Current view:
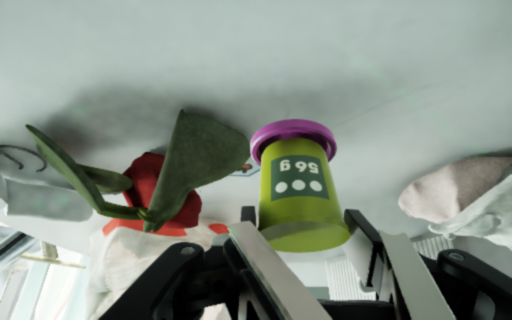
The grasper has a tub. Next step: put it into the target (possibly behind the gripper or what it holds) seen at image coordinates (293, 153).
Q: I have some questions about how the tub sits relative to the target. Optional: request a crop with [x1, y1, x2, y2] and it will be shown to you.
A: [230, 90, 390, 250]
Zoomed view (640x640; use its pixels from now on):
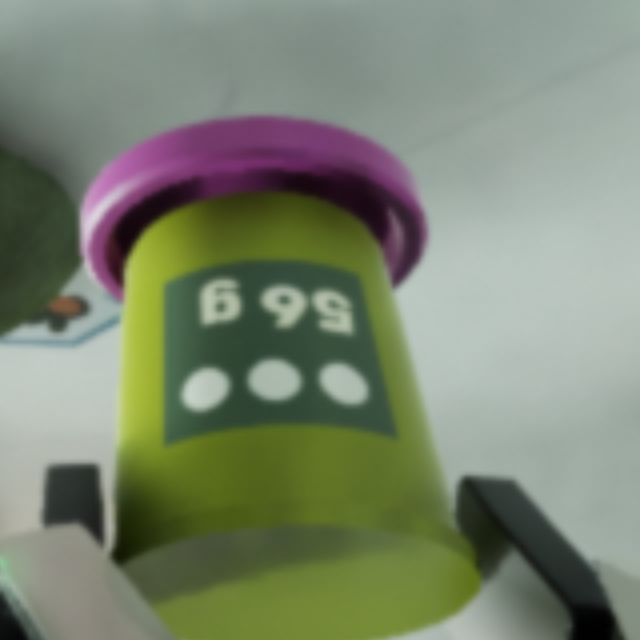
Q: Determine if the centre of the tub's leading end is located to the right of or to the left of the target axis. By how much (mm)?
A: left, 0.1 mm
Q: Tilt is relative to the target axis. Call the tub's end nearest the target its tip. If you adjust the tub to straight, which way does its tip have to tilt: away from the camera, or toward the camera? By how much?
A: Toward the camera, 2 degrees
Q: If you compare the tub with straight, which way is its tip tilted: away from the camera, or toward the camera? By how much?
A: Away from the camera, 2 degrees
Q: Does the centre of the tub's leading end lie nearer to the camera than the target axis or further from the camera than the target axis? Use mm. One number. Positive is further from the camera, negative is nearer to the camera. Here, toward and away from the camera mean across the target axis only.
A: 0.3
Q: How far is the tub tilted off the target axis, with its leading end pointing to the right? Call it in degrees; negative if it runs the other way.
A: -1
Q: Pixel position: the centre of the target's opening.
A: (253, 255)
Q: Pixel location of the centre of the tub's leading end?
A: (252, 264)
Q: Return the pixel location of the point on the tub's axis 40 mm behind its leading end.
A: (268, 524)
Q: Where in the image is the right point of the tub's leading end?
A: (382, 257)
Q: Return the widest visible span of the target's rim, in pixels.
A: 293 px
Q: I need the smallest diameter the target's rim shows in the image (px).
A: 153 px
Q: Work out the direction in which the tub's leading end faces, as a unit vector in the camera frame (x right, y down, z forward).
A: [0.01, -0.84, 0.54]
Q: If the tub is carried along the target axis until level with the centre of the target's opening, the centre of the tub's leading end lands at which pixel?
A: (252, 256)
